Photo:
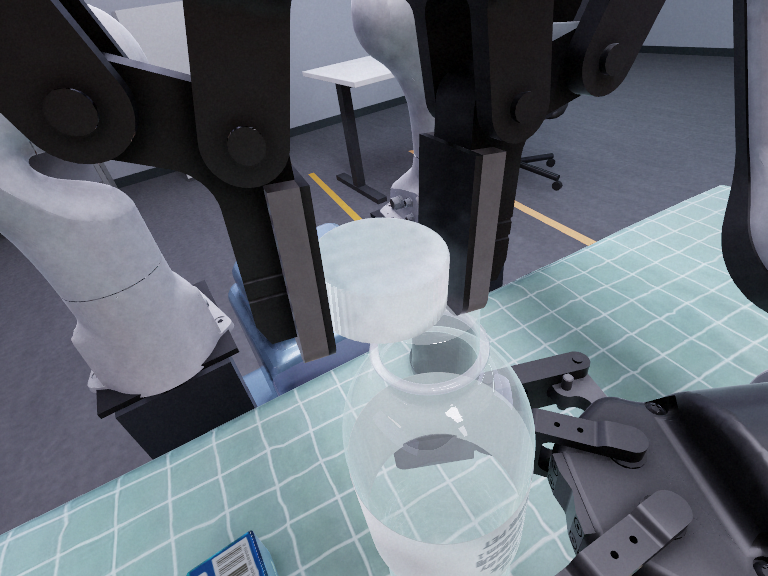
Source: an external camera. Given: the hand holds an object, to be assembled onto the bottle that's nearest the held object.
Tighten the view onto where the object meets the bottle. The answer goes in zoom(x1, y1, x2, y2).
zoom(240, 190, 560, 510)
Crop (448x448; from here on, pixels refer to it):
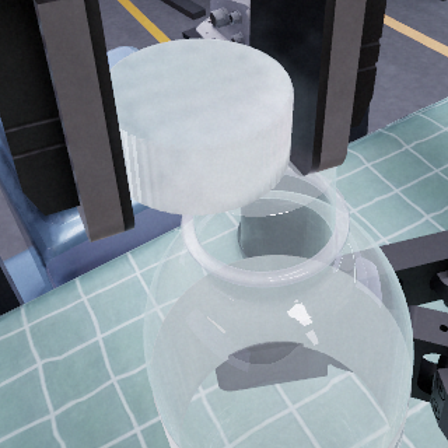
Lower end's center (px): (197, 151)
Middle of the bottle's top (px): (258, 161)
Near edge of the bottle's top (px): (269, 216)
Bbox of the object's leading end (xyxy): [106, 100, 289, 216]
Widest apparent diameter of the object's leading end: 183 px
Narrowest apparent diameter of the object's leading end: 115 px
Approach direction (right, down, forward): [0.12, 0.79, 0.60]
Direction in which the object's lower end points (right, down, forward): [0.03, 0.79, 0.61]
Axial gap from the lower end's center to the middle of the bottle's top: 4 mm
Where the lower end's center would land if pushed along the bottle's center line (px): (201, 170)
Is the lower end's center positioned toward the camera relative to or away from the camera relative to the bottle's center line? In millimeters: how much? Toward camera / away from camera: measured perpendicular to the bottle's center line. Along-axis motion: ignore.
0 mm
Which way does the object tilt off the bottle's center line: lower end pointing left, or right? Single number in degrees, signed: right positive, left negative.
-6
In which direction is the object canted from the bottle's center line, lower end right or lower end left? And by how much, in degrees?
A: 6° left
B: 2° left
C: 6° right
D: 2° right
A
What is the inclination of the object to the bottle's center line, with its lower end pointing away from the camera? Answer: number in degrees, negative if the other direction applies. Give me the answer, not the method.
0
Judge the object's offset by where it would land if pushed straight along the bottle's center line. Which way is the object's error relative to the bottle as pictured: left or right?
Left
